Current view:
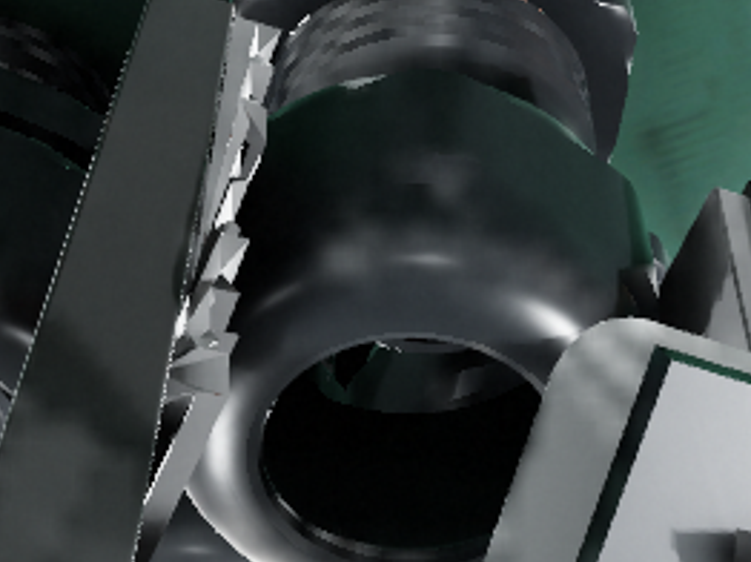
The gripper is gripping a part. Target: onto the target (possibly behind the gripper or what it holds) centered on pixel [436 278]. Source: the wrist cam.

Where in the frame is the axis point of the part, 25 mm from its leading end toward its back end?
(410, 449)

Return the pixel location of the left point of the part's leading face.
(190, 269)

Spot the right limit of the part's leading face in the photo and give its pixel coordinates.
(630, 253)

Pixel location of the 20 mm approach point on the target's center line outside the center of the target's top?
(445, 443)

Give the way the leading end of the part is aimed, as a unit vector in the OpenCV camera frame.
[-0.03, -0.58, 0.81]

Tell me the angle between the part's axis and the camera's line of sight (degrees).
35.1 deg

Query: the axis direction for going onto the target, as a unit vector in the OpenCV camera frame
[-0.06, -0.70, 0.71]

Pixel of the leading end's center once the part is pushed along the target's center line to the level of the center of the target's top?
(408, 221)

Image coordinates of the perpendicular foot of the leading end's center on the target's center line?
(438, 318)

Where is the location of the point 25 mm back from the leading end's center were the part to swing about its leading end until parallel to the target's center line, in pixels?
(420, 483)

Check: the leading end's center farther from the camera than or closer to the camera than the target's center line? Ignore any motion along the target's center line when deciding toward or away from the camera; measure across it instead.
Closer

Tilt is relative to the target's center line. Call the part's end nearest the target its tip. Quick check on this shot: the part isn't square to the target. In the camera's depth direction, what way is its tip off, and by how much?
Away from the camera, 8.6°

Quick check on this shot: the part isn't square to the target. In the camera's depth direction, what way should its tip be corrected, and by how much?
Toward the camera, 8.6°
